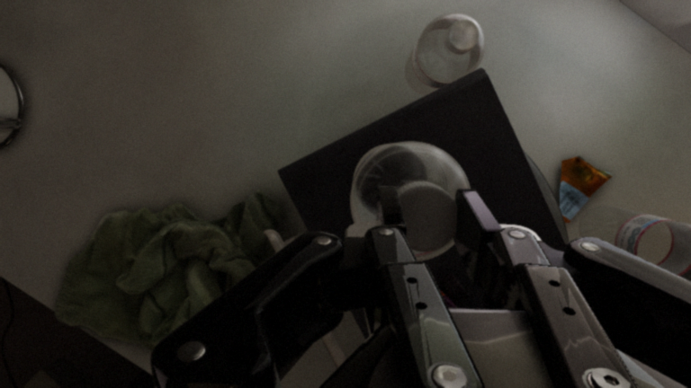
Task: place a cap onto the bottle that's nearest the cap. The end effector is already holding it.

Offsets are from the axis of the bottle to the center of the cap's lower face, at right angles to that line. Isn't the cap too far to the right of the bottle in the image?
No
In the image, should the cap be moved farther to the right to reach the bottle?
Yes
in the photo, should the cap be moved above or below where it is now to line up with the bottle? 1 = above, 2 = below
2
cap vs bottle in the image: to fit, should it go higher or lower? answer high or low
low
